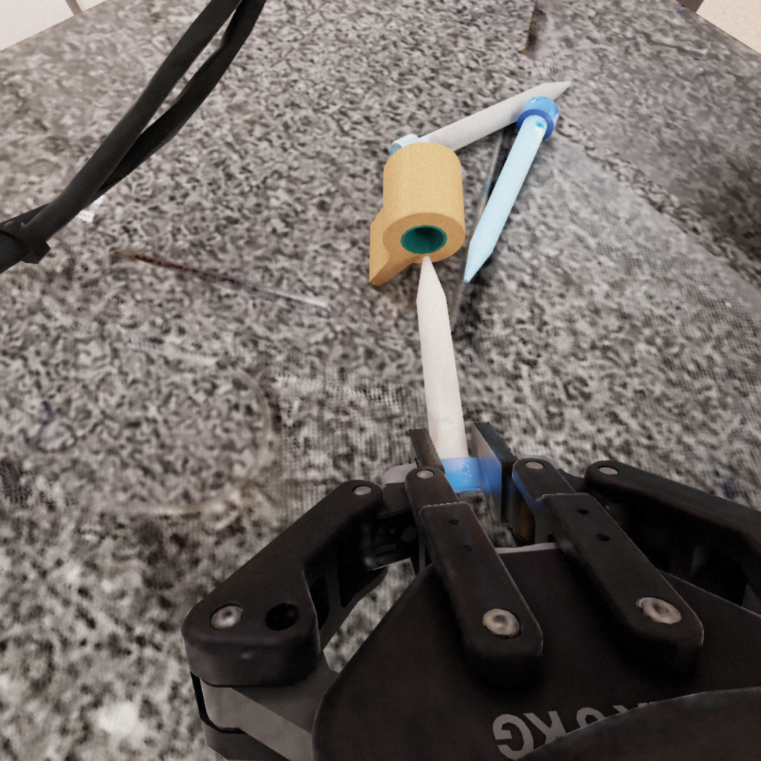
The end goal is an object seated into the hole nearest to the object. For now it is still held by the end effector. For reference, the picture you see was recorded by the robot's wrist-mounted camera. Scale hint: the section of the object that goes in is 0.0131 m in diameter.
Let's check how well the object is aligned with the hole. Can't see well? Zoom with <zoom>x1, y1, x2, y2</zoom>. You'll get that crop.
<zoom>320, 210, 480, 370</zoom>
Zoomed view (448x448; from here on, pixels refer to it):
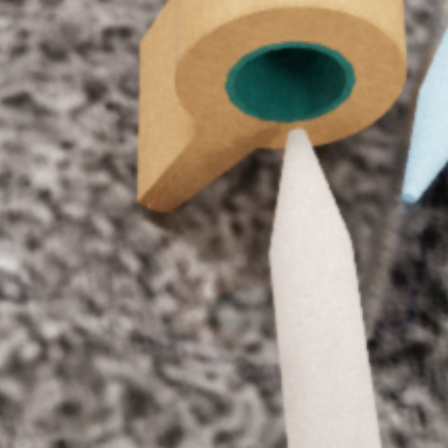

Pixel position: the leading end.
(296, 133)

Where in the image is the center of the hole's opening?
(289, 84)

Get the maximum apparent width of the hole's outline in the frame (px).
114

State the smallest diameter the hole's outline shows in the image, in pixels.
70

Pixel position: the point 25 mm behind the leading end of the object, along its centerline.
(312, 266)

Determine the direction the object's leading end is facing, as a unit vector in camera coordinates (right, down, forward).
[-0.06, -0.94, 0.34]

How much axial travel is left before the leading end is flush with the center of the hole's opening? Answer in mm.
3.7 mm

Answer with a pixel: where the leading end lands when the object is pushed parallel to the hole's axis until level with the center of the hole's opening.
(296, 115)

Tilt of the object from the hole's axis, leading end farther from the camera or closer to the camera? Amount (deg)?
1.3° farther

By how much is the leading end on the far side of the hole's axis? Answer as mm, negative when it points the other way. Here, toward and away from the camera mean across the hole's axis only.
8.4

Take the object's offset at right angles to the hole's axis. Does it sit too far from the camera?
Yes.

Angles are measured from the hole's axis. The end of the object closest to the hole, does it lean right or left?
It leans left.

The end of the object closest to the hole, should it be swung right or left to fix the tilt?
It should be swung right.
